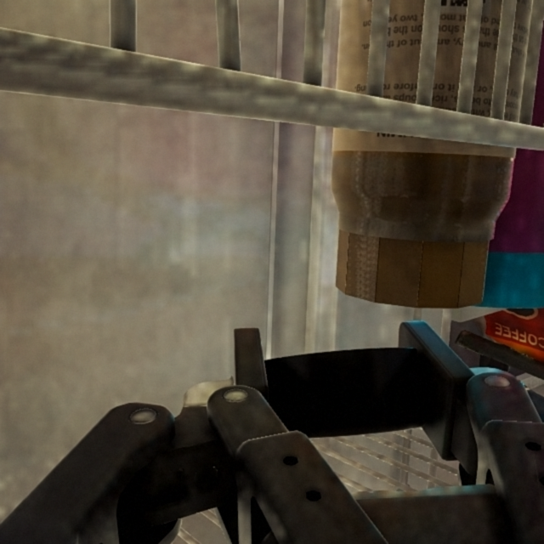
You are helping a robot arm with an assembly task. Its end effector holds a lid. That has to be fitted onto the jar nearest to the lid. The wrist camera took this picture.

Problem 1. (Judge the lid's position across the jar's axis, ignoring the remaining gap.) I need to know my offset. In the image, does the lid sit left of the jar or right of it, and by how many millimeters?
Left of it, 17.9 mm
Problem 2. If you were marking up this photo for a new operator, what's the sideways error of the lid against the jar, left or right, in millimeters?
Left, 17.9 mm
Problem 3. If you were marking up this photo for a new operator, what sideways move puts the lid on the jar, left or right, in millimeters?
Right, 17.9 mm
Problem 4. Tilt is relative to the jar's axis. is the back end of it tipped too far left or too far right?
right
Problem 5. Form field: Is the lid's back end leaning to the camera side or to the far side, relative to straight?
The back end leans 22° to the camera side.
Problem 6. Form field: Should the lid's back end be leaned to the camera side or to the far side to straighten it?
The back end should be leaned 22° to the far side.
